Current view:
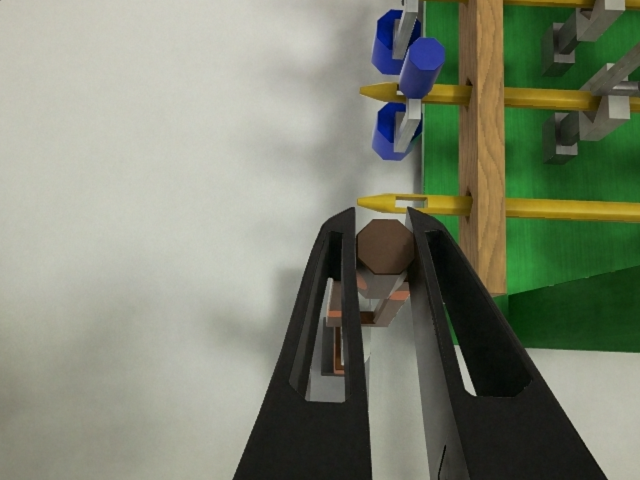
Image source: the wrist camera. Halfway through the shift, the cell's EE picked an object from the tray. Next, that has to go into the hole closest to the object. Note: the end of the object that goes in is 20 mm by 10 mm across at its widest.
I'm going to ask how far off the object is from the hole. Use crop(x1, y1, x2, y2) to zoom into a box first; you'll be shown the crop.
crop(270, 290, 410, 430)
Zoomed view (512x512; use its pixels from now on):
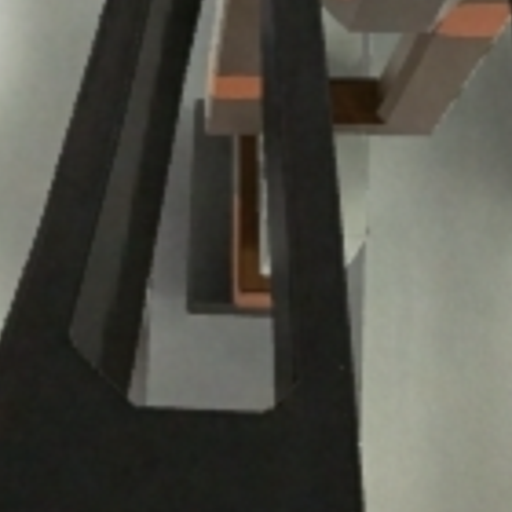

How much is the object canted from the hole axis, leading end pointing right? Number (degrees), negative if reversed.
-1

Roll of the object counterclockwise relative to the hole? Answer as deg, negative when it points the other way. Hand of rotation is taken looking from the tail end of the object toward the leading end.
2

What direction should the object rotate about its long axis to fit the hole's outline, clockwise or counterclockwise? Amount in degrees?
Clockwise, 2°

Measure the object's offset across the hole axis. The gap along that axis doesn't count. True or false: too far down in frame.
True

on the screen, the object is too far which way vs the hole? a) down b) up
a

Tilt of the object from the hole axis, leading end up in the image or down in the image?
Down

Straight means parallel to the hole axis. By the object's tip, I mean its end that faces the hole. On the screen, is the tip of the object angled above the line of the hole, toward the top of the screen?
No

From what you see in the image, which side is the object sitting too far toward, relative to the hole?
The right
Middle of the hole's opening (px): [254, 207]
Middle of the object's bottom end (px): [276, 219]
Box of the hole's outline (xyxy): [185, 98, 322, 319]
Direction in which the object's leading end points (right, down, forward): [-0.02, 0.34, 0.94]
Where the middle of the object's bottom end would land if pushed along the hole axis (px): [270, 217]
